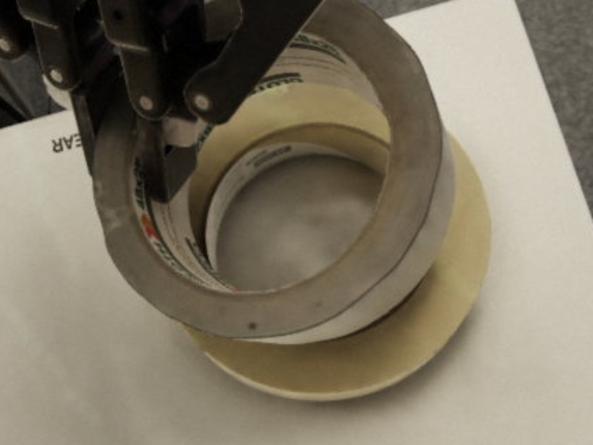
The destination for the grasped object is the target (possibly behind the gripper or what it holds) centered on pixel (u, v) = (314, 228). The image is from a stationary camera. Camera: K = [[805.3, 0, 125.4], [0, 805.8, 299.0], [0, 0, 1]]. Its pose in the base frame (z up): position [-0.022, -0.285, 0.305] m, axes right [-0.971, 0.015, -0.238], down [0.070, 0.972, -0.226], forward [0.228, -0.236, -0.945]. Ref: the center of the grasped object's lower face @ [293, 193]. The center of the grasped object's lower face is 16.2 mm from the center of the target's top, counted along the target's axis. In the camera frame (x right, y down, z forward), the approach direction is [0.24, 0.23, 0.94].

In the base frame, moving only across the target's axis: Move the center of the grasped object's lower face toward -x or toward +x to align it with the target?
-x
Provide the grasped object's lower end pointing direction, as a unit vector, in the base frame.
[-0.22, -0.13, -0.97]
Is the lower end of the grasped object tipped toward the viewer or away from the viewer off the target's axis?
away
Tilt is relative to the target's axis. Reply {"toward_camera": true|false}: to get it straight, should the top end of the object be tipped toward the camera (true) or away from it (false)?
{"toward_camera": false}
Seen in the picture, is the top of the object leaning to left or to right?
left
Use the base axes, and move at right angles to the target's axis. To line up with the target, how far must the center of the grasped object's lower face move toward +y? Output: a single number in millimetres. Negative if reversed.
8
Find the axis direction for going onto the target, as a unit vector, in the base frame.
[0.00, 0.00, -1.00]
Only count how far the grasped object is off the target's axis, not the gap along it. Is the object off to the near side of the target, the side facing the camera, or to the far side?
far
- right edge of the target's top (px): [491, 210]
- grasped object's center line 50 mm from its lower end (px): [248, 159]
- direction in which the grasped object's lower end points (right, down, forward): [0.44, 0.08, 0.90]
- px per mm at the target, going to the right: 2.9
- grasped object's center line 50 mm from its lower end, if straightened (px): [285, 131]
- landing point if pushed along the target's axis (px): [295, 209]
